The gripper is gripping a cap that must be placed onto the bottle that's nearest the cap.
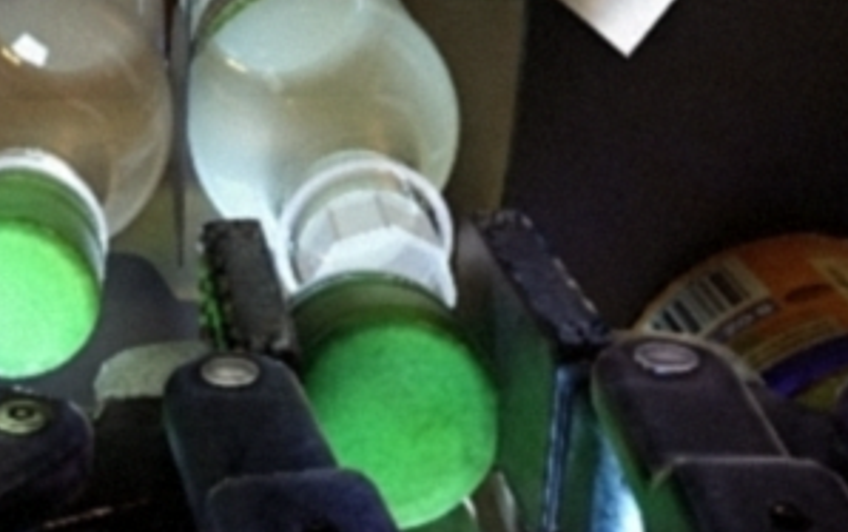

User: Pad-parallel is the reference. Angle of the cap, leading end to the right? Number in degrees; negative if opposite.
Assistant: 0

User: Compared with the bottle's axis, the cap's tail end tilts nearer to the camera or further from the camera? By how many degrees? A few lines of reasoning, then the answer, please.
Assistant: Leading end at (359, 374)
10 mm back along its center line: (375, 400)
If it were straight, that would be at (372, 418)
The difference has a component of 15.2 px nearer to the camera
At about 7.85 px/mm, that's 15.2 / 7.85 = 1.9 mm
Its tail end leans asin(1.9 / 10) = 11° that way, so its leading end points further from the camera
Final answer: Nearer, 11°

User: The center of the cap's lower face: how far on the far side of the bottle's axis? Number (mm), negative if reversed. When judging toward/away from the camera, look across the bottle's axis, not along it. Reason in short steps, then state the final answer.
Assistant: Leading end at (359, 374), bottle at (381, 294)
Gap along the axis ≈ 31.9 mm
Pushed straight on, it lands at (327, 261)
Its miss has a component of 47.6 px nearer to the camera
Scale that way ≈ 6.54 px/mm
Offset = 47.6 / 6.54 = 7.3 mm
Final answer: -7.3

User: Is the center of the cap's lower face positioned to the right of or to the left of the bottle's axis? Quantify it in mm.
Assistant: Left, 5.7 mm
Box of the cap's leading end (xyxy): [249, 267, 470, 479]
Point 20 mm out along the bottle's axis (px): (406, 363)
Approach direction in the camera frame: [0.02, -0.38, 0.92]
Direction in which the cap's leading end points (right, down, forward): [0.00, -0.18, 0.98]
